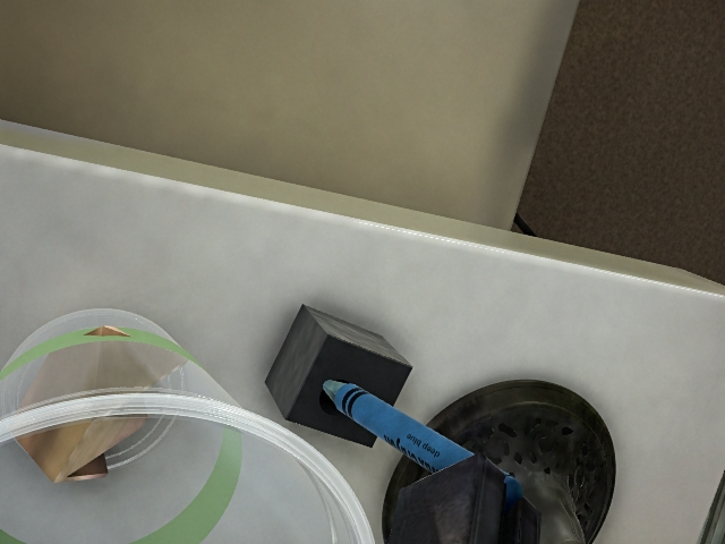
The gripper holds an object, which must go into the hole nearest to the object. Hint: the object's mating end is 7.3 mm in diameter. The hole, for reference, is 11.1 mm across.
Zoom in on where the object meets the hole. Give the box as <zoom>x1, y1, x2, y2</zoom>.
<zoom>230, 300, 390, 460</zoom>
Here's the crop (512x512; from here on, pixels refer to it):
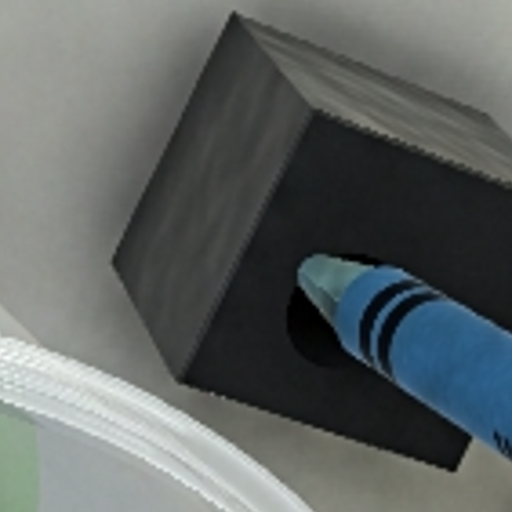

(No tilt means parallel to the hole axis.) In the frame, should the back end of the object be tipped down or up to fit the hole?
down

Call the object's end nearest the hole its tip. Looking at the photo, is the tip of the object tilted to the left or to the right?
To the left.

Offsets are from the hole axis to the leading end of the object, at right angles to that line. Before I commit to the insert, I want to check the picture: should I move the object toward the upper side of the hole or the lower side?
Move it toward the lower side in the picture.

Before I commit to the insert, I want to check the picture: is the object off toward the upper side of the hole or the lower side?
It's off toward the upper side in the picture.

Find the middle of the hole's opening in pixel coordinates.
[345, 312]

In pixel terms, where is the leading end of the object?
[314, 272]

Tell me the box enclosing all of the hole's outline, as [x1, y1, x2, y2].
[286, 254, 404, 368]

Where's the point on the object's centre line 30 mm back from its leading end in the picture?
[479, 376]

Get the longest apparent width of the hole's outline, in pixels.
124 px

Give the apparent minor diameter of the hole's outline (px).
106 px

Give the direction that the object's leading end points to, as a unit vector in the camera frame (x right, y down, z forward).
[-0.45, -0.13, 0.88]

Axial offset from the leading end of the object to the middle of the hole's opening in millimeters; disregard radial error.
8 mm

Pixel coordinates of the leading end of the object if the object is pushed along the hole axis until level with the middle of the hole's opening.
[289, 238]
